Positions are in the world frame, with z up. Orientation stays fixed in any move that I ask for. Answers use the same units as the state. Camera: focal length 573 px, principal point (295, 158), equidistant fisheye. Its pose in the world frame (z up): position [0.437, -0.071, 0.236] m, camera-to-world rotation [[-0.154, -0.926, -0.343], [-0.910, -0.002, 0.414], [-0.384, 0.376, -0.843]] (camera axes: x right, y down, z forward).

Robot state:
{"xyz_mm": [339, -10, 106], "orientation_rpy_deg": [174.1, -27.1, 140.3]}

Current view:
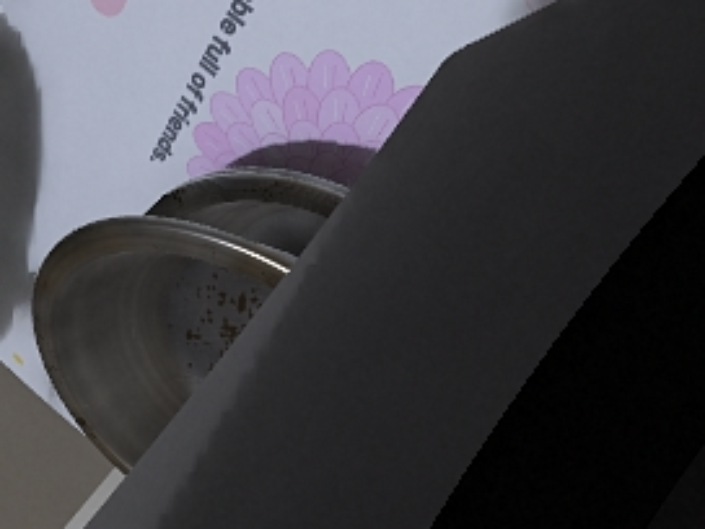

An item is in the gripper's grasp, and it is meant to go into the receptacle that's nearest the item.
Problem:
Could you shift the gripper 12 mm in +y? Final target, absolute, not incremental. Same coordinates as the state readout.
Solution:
[339, 2, 106]
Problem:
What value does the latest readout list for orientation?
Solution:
[174.1, -27.1, 140.3]
